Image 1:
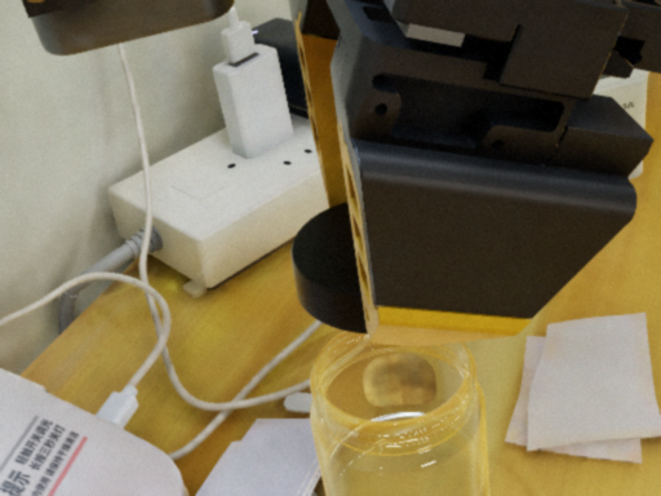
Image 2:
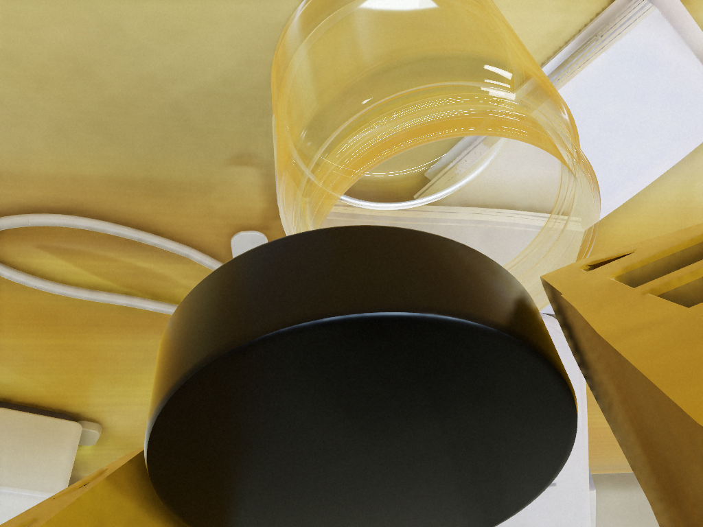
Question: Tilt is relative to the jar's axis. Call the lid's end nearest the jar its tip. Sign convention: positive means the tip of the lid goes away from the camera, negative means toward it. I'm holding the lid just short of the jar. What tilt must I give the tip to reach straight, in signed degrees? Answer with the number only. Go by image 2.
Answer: -3
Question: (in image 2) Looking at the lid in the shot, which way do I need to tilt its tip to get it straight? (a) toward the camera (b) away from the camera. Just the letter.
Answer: a
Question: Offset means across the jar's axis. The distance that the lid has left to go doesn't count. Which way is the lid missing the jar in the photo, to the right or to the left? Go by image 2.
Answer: It's missing it to the left.
